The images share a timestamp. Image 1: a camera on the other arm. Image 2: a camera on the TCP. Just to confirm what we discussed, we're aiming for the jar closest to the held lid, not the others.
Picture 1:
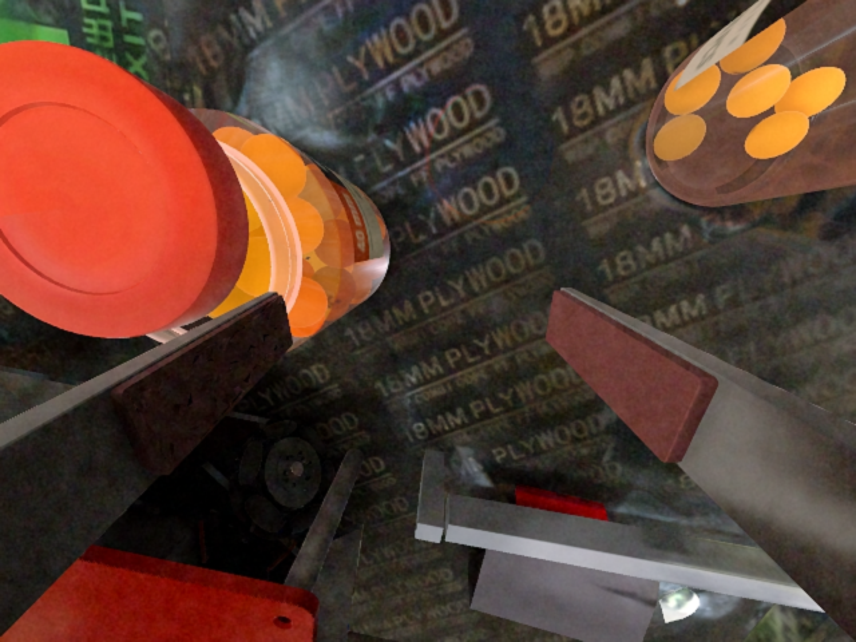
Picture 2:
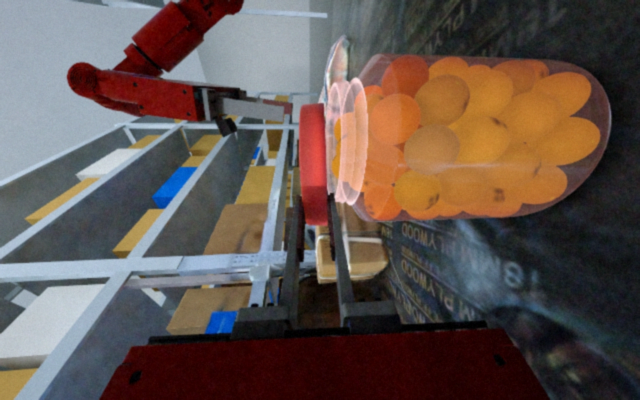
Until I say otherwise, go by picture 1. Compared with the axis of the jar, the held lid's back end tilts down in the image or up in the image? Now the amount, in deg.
3.3 degrees up

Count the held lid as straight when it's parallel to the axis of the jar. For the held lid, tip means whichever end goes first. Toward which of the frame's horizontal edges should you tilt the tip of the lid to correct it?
Toward the top edge

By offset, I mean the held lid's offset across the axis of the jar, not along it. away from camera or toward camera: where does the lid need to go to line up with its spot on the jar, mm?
toward camera, 13 mm

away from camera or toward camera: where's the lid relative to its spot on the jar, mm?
away from camera, 13 mm

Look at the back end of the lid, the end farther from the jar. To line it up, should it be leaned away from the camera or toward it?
Away
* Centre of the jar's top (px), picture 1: [172, 250]
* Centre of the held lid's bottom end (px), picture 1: [126, 213]
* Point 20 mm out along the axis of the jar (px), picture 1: [132, 251]
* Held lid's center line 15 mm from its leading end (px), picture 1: [91, 208]
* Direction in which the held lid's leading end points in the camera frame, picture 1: [-0.01, -0.22, 0.98]
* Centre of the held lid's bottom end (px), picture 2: [325, 167]
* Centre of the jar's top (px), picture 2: [331, 146]
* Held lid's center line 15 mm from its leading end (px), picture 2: [311, 167]
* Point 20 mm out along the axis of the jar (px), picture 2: [312, 146]
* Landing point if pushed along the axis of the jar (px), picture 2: [331, 167]
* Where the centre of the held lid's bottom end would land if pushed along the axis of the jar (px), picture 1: [141, 214]
